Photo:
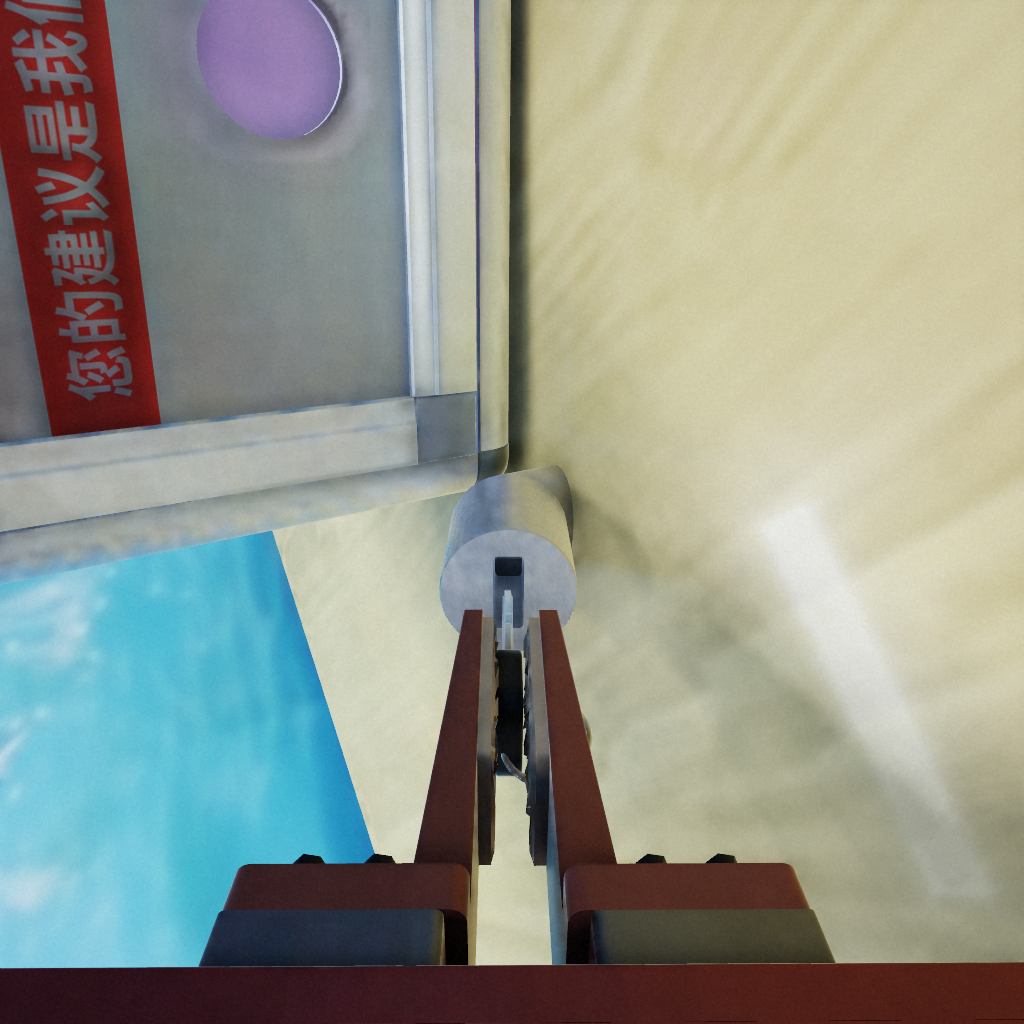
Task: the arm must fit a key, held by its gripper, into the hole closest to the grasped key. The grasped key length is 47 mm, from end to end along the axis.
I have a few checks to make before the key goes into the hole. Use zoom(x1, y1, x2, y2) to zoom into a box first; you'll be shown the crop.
zoom(330, 450, 690, 810)
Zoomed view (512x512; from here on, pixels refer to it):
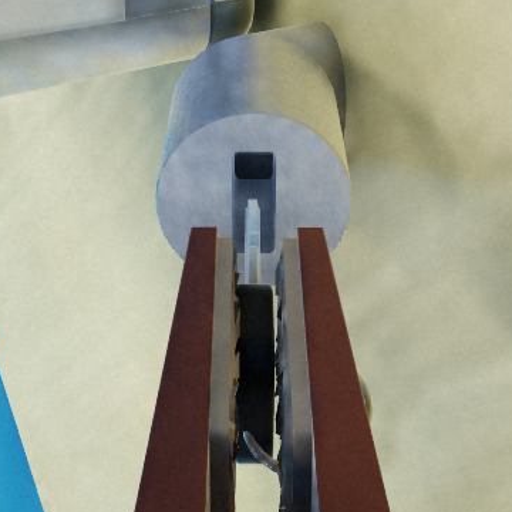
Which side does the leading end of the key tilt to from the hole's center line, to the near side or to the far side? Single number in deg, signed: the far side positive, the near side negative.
-13
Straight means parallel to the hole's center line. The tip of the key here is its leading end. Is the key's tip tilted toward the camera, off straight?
Yes.
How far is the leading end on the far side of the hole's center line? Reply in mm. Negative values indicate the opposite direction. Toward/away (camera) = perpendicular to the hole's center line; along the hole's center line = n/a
-0.6
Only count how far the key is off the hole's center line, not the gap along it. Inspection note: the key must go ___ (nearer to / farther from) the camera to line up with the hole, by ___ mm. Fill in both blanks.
Farther from, 0.6 mm
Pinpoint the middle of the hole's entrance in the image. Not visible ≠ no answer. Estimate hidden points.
(253,203)
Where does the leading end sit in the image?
(252,200)
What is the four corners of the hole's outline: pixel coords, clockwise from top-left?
(231,151), (276,151), (275,253), (232,253)
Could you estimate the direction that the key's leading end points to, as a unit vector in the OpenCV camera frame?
[-0.01, -0.55, 0.83]
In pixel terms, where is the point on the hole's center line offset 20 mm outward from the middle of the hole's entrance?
(253,268)
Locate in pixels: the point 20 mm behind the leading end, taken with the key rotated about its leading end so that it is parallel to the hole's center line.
(252,265)
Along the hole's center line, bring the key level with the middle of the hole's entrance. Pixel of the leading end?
(252,199)
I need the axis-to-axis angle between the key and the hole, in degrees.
13
